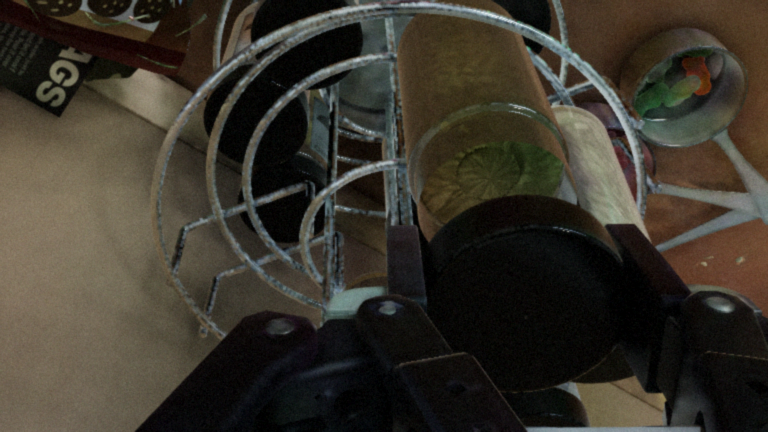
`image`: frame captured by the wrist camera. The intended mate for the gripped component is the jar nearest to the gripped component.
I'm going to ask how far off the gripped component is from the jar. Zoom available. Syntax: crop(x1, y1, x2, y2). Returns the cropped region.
crop(320, 70, 680, 430)
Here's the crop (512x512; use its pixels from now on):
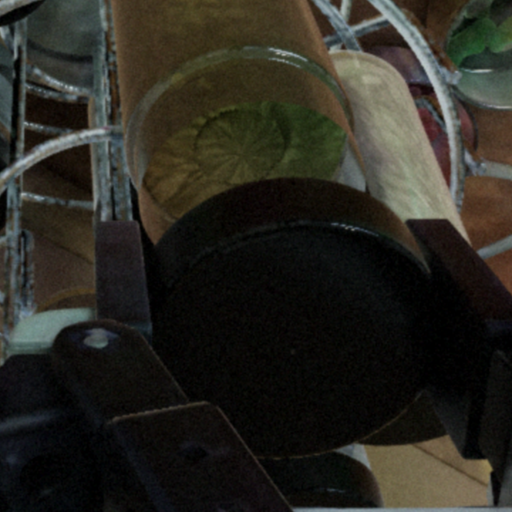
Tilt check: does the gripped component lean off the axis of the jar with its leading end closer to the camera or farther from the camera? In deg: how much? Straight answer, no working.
farther, 7°
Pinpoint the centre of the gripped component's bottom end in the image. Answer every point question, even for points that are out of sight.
(278, 300)
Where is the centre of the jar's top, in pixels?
(241, 154)
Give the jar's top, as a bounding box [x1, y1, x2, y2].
[142, 68, 342, 231]
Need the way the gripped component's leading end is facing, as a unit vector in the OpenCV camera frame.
[0.00, -0.53, 0.85]
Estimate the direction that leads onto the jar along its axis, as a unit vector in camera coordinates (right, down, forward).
[-0.03, -0.62, 0.79]
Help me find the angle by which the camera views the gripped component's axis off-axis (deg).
38°
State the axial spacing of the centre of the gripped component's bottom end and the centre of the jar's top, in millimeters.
39.1 mm
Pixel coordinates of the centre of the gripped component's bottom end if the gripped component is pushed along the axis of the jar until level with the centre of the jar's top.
(242, 156)
